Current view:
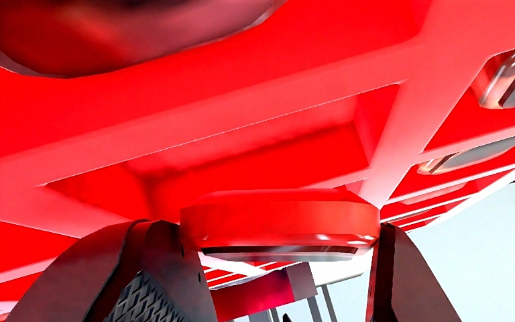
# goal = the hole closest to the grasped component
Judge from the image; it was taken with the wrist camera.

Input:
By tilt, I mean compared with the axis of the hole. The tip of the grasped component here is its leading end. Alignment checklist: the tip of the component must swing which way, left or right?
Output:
left
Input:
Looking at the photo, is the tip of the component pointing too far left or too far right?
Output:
It's pointing too far right.
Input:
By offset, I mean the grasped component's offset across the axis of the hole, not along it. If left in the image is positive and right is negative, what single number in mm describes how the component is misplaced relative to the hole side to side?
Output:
-4.9 mm
